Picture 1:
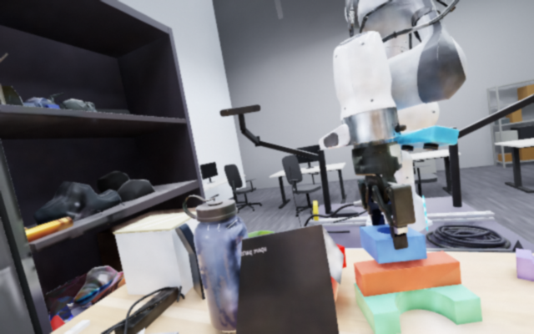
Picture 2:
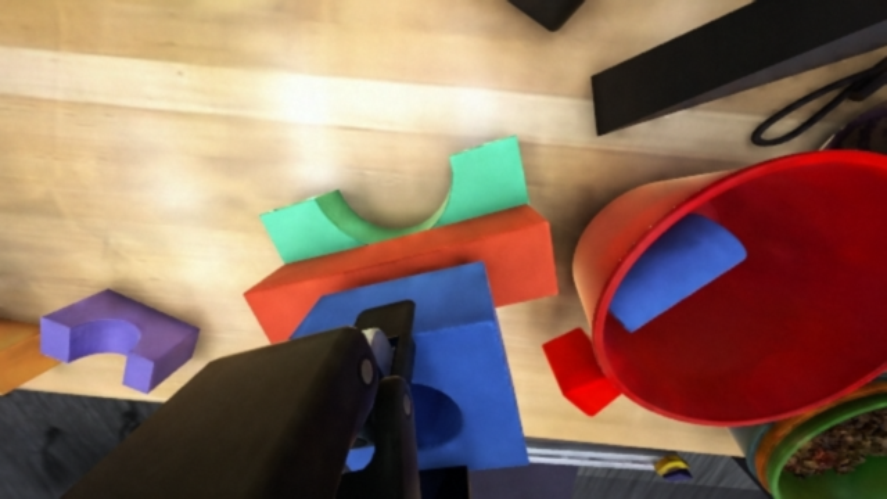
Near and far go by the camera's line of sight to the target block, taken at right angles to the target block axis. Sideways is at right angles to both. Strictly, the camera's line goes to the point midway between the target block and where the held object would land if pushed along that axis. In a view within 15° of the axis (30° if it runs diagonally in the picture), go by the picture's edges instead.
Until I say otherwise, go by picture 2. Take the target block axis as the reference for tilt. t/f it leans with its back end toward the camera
false
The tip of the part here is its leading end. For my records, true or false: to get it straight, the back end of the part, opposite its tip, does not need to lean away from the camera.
True
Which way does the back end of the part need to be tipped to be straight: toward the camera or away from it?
The back end needs to be tipped toward the camera.
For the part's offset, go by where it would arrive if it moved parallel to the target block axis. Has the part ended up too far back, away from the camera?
Yes
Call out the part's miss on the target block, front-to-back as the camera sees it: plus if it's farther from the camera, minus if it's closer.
+18.9 mm
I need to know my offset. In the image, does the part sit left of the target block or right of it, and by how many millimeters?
Right of it, 17.9 mm
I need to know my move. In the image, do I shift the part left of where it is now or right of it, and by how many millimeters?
Left of it, 17.9 mm
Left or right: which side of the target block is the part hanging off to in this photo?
right
